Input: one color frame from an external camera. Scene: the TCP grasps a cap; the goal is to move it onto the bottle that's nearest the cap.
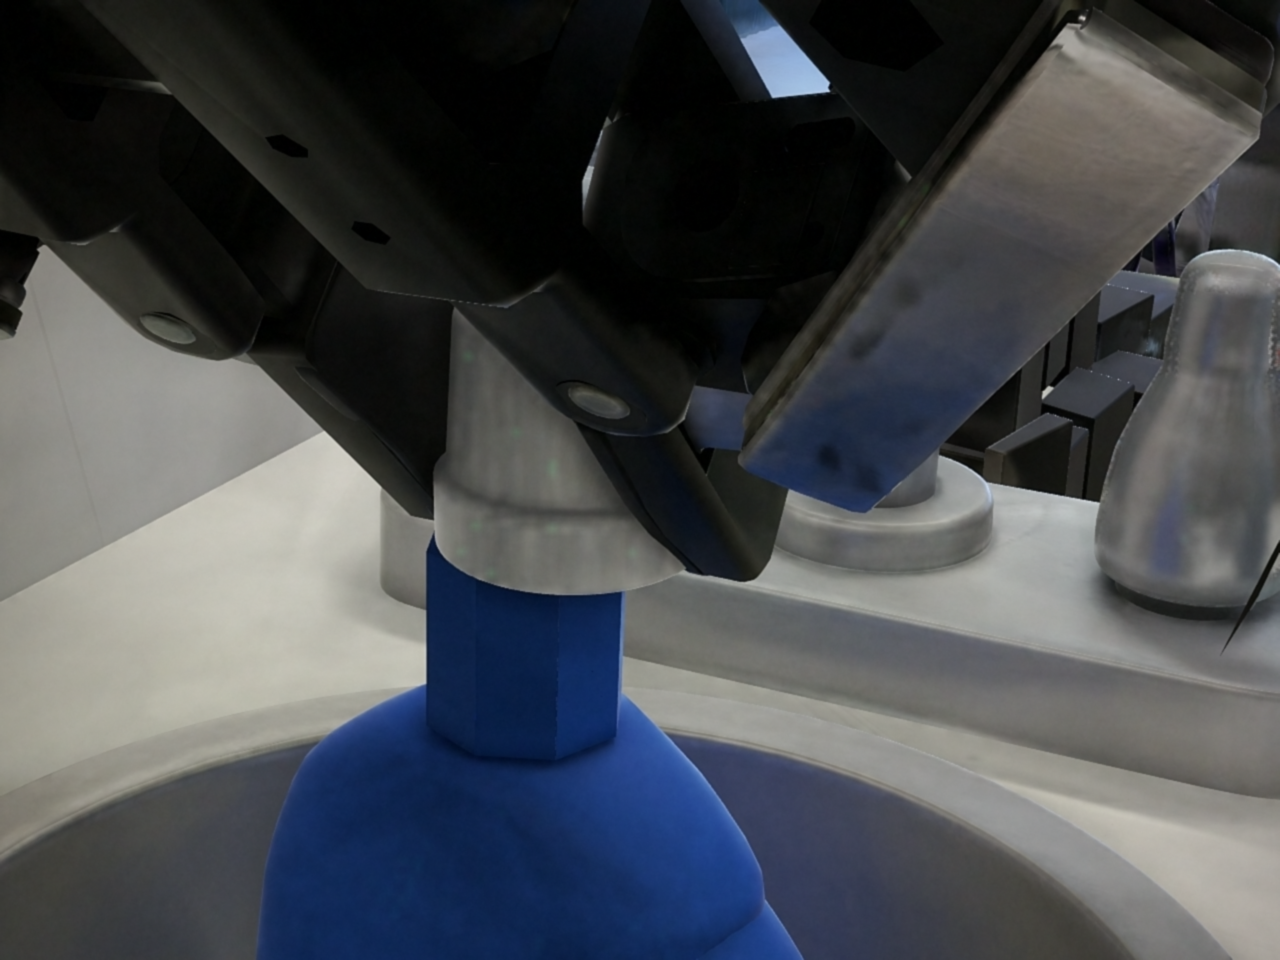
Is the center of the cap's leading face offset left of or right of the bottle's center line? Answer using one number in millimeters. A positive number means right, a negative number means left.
+4.0
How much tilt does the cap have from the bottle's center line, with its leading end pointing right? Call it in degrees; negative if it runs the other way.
+1
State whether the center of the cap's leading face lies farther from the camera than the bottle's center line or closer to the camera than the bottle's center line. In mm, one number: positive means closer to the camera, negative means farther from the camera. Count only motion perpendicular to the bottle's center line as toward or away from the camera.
+7.1
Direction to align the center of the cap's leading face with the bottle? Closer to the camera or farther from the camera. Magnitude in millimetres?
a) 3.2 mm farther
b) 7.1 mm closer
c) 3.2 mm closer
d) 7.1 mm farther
d
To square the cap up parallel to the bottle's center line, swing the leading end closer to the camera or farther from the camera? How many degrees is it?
closer, 1 deg
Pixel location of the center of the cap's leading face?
(571, 536)
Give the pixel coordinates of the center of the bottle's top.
(528, 540)
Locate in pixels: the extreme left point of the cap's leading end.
(435, 536)
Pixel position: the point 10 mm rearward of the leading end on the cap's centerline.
(572, 437)
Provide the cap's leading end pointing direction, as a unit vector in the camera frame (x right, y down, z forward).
[-0.02, 0.92, 0.39]
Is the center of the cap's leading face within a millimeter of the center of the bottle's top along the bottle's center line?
no
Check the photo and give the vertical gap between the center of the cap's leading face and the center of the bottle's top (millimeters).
3.4 mm
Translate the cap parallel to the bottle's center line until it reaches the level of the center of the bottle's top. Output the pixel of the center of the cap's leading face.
(570, 570)
